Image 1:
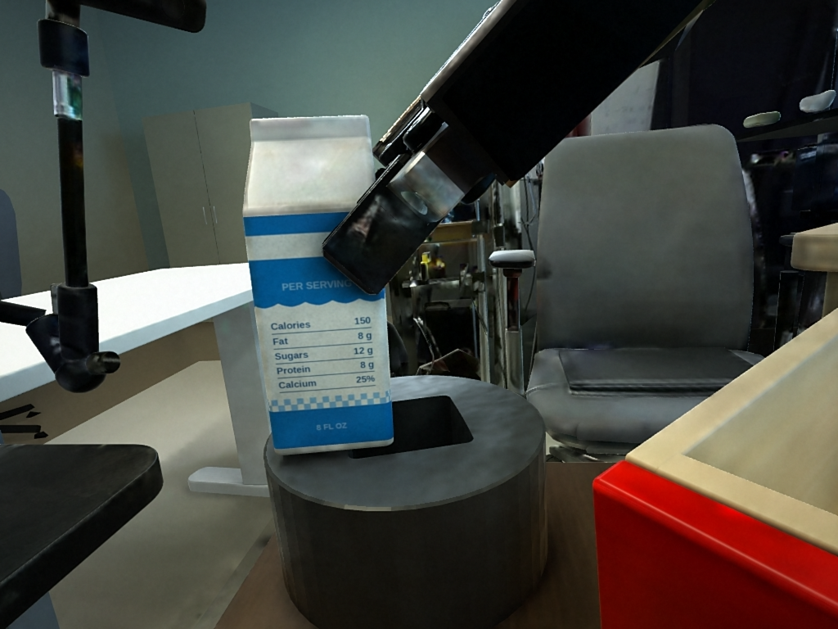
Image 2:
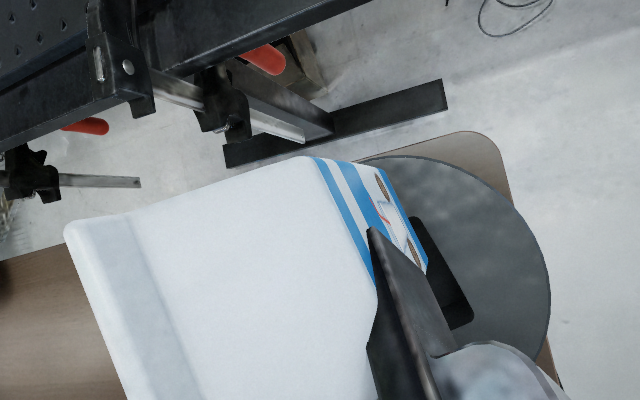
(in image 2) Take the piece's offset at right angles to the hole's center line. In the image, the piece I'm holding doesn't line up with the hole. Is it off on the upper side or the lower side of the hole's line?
upper
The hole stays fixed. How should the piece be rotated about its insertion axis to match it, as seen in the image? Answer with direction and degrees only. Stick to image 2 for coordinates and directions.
counterclockwise 4 degrees
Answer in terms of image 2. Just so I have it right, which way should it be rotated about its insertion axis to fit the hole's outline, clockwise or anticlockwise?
Anticlockwise
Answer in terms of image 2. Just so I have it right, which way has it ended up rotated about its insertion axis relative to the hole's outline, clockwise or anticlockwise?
Clockwise
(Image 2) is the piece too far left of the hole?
yes
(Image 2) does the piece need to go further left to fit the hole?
no
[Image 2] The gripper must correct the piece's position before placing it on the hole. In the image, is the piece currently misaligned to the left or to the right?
To the left
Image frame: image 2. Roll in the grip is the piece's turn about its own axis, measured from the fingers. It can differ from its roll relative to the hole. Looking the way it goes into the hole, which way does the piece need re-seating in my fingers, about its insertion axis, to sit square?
Counterclockwise
